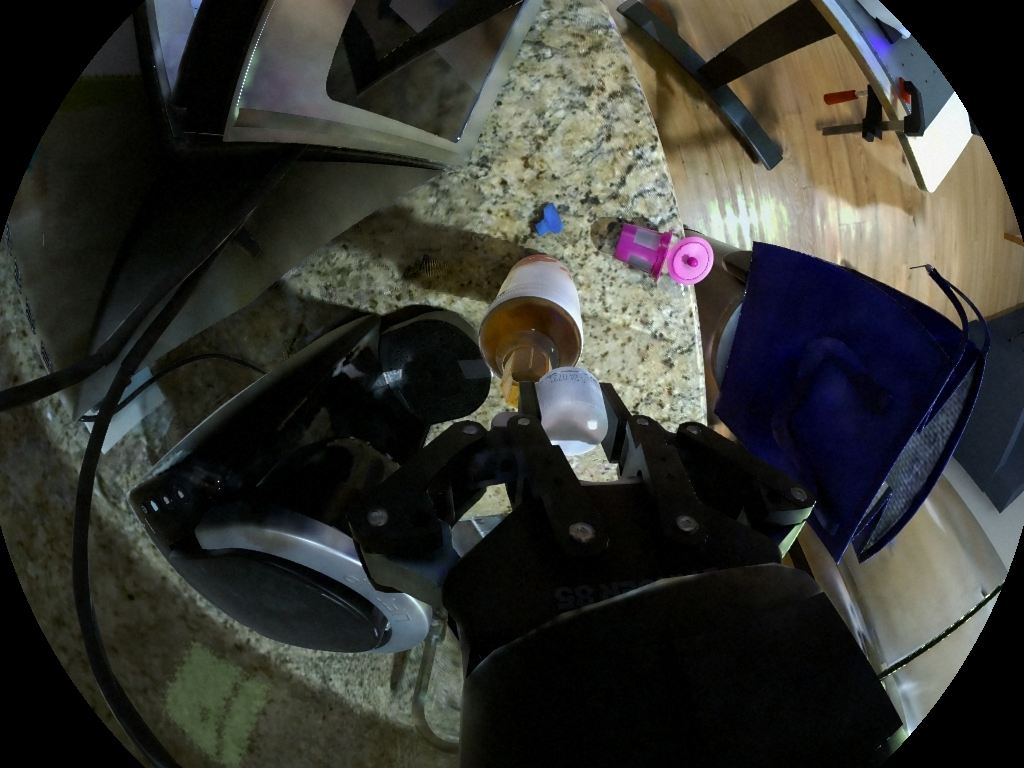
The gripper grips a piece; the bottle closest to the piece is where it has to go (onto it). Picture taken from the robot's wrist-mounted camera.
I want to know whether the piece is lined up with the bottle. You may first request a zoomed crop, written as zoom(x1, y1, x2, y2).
zoom(430, 240, 670, 480)
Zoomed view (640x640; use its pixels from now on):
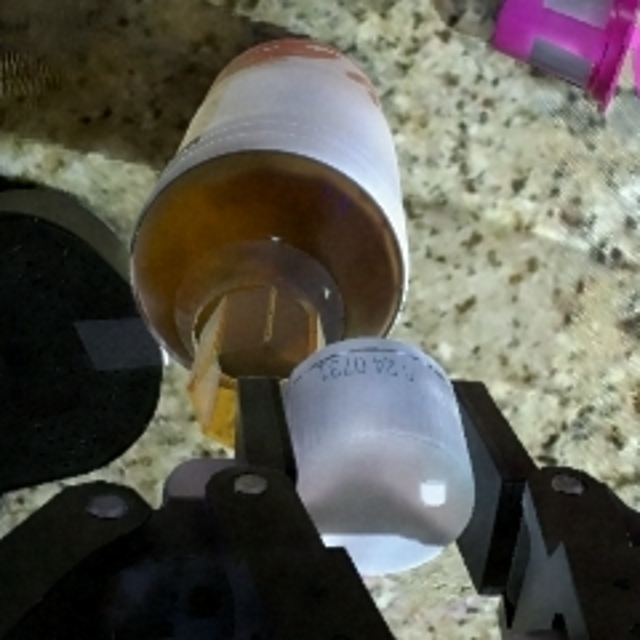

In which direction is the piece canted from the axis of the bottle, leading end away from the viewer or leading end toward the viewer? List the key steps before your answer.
If it were straight, the piece would be seen about 32° from end-on
It's seen about 38° from end-on
Its tail end leans 38 - 32 = 6° away from the viewer, so its leading end points toward the viewer
=> Toward

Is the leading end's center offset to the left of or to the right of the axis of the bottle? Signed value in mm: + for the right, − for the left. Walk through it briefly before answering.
Leading end at (366, 412), bottle at (257, 400)
Gap along the axis ≈ 10.0 mm
Pushed straight on, it lands at (365, 383)
Its miss has a component of 107.6 px to the right
Scale that way ≈ 5.56 px/mm
Offset = 107.6 / 5.56 = 19.4 mm
=> 19.4

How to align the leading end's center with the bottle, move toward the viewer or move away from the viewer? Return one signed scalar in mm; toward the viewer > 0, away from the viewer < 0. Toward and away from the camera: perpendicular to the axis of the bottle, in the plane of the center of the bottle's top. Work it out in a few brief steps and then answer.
Leading end at (366, 412), bottle at (257, 400)
Gap along the axis ≈ 10.0 mm
Pushed straight on, it lands at (365, 383)
Its miss has a component of 23.6 px toward the viewer
Scale that way ≈ 4.79 px/mm
Offset = 23.6 / 4.79 = 4.9 mm
=> -4.9
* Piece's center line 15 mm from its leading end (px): (372, 470)
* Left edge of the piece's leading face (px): (276, 410)
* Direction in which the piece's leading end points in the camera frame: [0.06, -0.58, 0.81]
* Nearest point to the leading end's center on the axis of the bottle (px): (252, 430)
